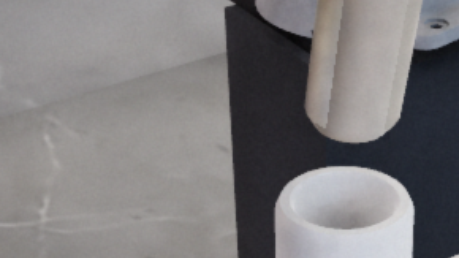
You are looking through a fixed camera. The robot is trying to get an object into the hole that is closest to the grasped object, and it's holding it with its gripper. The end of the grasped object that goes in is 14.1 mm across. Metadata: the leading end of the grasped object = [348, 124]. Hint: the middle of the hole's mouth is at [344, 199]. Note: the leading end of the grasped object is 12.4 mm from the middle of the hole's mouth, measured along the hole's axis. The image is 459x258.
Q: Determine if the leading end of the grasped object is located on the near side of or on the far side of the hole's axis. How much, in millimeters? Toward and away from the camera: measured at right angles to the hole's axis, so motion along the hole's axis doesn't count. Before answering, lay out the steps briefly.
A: Leading end at [348, 124], hole at [344, 199]
Gap along the axis ≈ 12.4 mm
Pushed straight in, it lands at [346, 201]
Its miss has a component of 2.5 px to the near side
Scale that way ≈ 3.67 px/mm
Offset = 2.5 / 3.67 = 0.7 mm
=> Near side, 0.7 mm
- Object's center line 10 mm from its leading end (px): [357, 57]
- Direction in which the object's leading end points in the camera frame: [-0.09, 0.76, 0.65]
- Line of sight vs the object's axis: 61 degrees
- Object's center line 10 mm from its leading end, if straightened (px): [349, 55]
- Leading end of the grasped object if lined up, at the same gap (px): [345, 122]
